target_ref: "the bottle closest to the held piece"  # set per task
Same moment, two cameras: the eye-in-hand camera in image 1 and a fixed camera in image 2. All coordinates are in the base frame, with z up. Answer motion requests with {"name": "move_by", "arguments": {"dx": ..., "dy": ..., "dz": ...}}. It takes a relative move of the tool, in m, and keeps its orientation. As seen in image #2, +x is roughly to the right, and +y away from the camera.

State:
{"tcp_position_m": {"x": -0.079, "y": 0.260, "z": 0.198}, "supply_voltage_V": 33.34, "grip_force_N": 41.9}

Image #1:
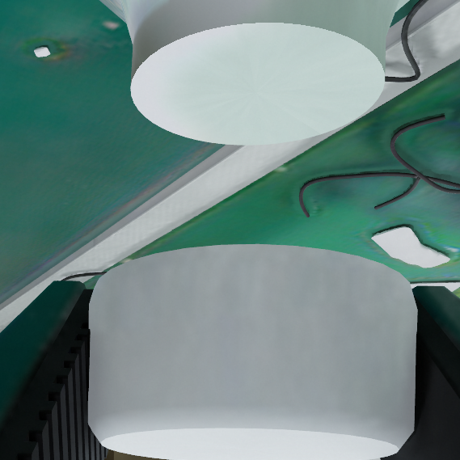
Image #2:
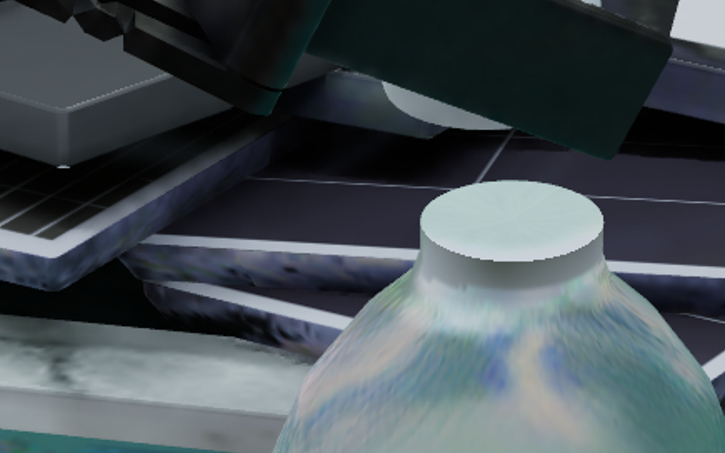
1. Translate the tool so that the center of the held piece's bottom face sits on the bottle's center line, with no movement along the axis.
{"name": "move_by", "arguments": {"dx": 0.003, "dy": 0.002, "dz": 0.000}}
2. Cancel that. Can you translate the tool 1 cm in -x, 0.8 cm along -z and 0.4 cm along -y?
{"name": "move_by", "arguments": {"dx": -0.010, "dy": -0.004, "dz": -0.008}}
